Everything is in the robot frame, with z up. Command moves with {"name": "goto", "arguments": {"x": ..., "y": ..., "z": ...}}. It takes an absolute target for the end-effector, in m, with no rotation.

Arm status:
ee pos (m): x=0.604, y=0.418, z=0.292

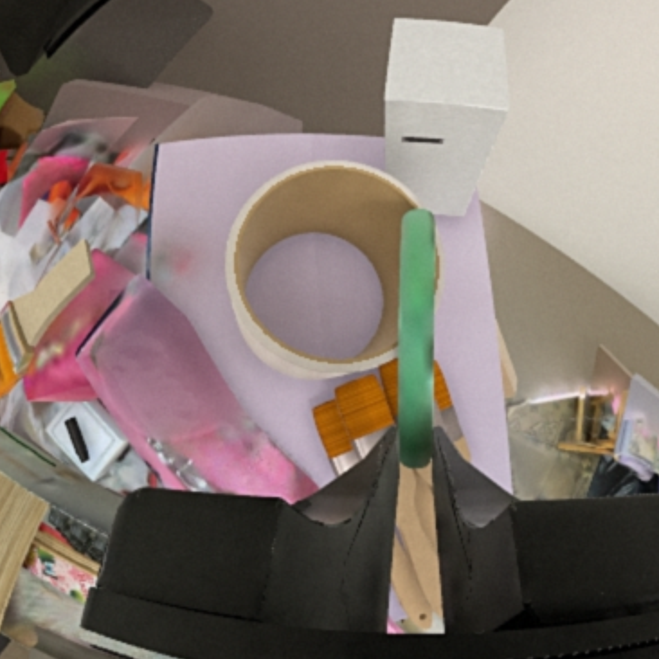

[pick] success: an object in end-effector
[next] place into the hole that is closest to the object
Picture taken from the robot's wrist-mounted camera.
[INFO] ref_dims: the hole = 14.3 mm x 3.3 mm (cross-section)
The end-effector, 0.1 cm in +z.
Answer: {"name": "goto", "arguments": {"x": 0.604, "y": 0.418, "z": 0.293}}
